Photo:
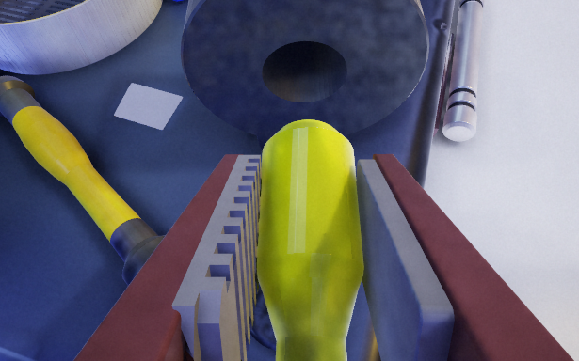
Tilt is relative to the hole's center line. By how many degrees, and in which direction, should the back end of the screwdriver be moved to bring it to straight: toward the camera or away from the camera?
2.8°, away from the camera
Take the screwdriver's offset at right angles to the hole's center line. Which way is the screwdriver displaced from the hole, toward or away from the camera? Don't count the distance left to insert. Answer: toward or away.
toward
